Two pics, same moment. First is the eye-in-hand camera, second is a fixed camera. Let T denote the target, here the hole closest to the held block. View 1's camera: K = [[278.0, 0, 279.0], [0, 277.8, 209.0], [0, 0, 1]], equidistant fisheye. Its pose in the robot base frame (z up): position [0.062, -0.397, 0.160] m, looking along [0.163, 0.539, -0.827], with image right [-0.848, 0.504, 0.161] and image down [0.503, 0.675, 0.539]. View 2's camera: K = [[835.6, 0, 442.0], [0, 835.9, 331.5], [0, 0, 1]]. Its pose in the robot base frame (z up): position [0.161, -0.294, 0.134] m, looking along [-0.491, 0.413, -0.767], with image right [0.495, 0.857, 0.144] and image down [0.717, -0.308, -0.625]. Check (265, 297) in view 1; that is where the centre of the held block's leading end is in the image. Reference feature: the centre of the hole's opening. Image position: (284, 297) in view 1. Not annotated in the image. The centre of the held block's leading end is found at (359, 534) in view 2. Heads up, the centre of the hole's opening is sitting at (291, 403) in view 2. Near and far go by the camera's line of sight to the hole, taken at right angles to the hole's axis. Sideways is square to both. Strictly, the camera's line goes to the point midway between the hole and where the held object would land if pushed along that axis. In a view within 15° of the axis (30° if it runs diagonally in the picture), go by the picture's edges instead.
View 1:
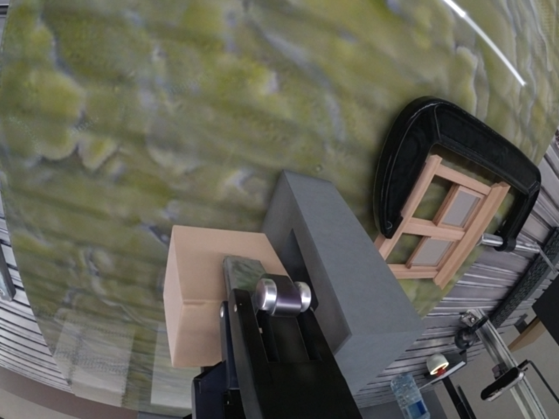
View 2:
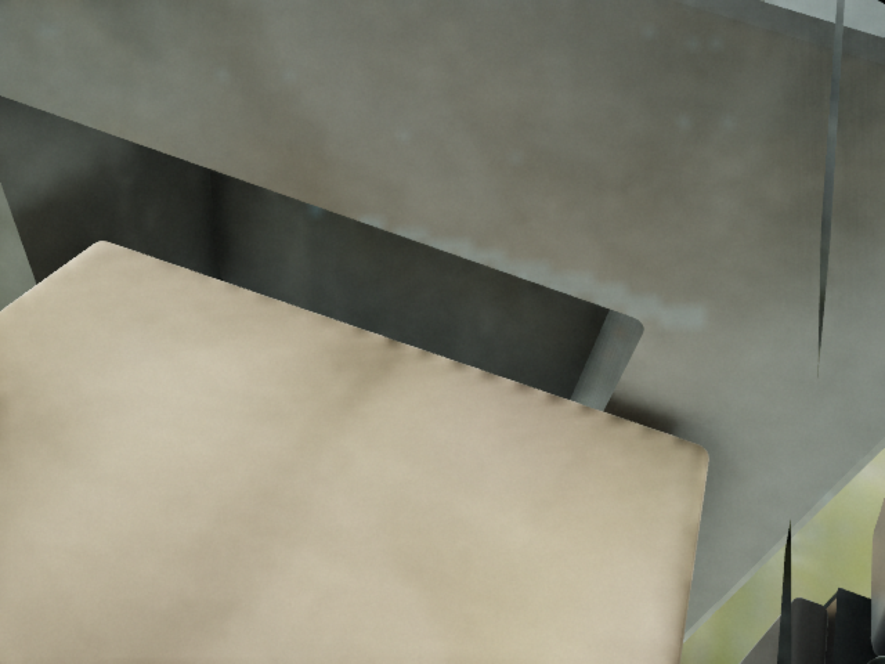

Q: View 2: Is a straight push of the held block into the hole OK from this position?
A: Not yet. Swing the held block's tail end 5° right and 10° farther from the camera, pivoting on its leading end. Roll it 4° clockwise, as seen from its tail end. Move the held block 14 mm left and 7 mm closer to the camera. Then slide it straight in.
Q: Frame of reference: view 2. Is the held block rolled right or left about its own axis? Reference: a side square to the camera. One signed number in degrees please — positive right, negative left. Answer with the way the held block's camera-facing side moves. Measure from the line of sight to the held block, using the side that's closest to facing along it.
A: -14
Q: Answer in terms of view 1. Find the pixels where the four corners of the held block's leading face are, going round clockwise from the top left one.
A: (265, 232), (303, 298), (267, 360), (241, 296)
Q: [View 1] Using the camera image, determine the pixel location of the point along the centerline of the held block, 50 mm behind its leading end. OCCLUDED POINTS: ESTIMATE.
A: (188, 297)
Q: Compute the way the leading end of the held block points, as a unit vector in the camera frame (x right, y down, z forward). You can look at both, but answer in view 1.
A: [0.87, 0.11, 0.48]
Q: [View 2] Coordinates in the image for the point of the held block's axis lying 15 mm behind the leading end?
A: (297, 645)
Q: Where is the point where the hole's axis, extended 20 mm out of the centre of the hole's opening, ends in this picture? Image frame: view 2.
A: (198, 559)
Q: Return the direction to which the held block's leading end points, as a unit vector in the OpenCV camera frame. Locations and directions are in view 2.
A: [0.34, -0.55, 0.76]
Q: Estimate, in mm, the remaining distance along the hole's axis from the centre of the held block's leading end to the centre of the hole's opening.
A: 7 mm
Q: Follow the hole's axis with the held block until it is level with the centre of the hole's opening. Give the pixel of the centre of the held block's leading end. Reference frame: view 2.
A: (382, 483)
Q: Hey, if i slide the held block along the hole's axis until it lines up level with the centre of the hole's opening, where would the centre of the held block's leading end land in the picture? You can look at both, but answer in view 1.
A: (276, 298)
